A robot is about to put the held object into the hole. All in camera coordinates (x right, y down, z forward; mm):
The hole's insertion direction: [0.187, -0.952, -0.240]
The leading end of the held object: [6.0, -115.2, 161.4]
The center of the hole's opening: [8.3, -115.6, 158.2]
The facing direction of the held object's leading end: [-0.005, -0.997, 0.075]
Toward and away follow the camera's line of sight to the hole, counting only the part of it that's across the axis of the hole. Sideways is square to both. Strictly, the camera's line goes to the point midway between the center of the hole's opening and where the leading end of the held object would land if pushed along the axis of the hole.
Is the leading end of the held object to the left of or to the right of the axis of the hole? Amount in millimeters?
Left, 2.0 mm

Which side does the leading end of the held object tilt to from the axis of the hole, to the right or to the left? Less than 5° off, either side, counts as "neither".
Left

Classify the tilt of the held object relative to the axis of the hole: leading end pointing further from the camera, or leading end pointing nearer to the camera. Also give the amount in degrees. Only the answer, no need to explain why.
Further, 19°

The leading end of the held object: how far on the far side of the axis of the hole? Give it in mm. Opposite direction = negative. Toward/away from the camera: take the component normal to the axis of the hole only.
3.1
